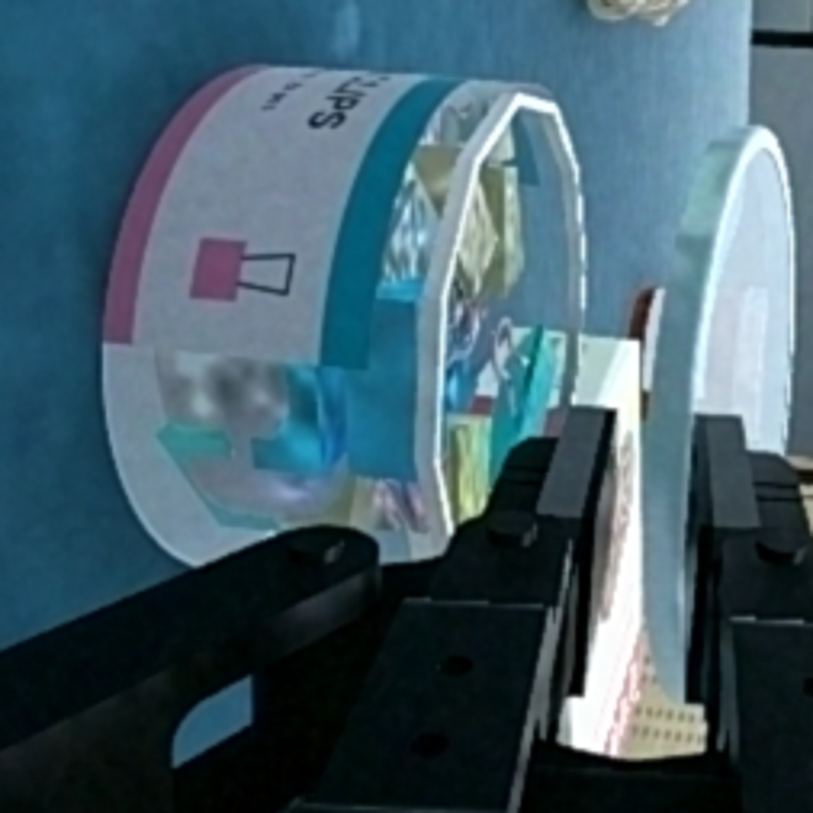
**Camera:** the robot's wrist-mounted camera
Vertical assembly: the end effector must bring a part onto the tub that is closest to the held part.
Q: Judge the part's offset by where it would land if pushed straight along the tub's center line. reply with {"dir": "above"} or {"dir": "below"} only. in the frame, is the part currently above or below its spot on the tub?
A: {"dir": "below"}
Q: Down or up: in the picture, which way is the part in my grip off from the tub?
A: down
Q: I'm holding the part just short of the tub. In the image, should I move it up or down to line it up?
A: up
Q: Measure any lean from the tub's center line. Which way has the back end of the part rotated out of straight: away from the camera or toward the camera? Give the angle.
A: Toward the camera, 5°
